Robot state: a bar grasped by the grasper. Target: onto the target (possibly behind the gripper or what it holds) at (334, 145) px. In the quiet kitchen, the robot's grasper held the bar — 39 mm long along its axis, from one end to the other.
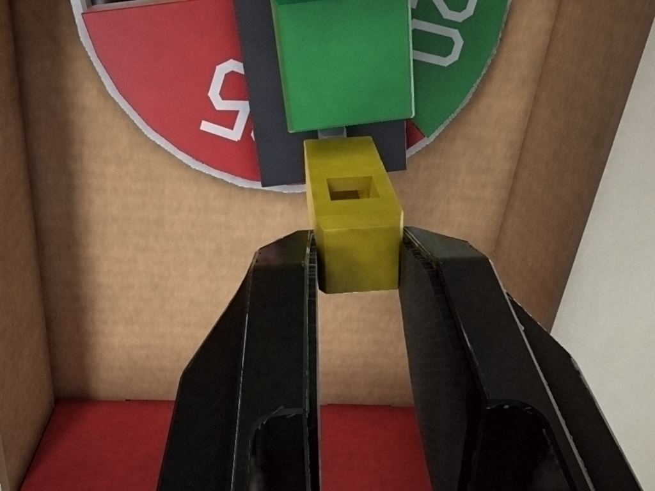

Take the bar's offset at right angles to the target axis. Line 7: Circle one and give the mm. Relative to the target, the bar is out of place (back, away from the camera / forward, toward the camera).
Forward, toward the camera, 3.2 mm
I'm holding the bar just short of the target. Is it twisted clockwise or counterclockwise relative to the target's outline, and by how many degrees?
Clockwise, 3 degrees.
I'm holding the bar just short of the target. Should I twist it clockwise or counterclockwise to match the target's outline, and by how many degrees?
Counterclockwise, 3 degrees.
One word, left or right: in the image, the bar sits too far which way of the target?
left
